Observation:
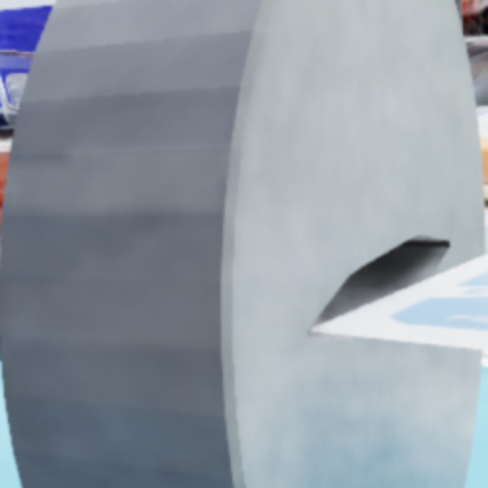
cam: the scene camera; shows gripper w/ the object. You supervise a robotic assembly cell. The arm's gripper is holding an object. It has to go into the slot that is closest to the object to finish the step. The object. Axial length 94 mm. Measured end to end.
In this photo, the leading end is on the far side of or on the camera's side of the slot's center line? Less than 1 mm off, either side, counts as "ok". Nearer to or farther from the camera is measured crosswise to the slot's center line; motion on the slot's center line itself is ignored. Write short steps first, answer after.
Leading end at (421, 282), slot at (387, 283)
Gap along the axis ≈ 6.0 mm
Pushed straight in, it lands at (356, 281)
Its miss has a component of 31.3 px towards the camera
Scale that way ≈ 3.0 px/mm
Offset = 31.3 / 3.0 = 10.4 mm
So: camera's side
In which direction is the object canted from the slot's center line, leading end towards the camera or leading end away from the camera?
away
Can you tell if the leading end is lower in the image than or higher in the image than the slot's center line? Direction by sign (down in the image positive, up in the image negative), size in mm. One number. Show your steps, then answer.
Leading end at (421, 282), slot at (387, 283)
Gap along the axis ≈ 6.0 mm
Pushed straight in, it lands at (356, 281)
Its miss has a component of 1.8 px up in the image
Scale that way ≈ 9.62 px/mm
Offset = 1.8 / 9.62 = 0.2 mm
So: -0.2
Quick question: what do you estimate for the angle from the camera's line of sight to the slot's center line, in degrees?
74
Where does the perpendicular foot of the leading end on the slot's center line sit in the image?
(449, 285)
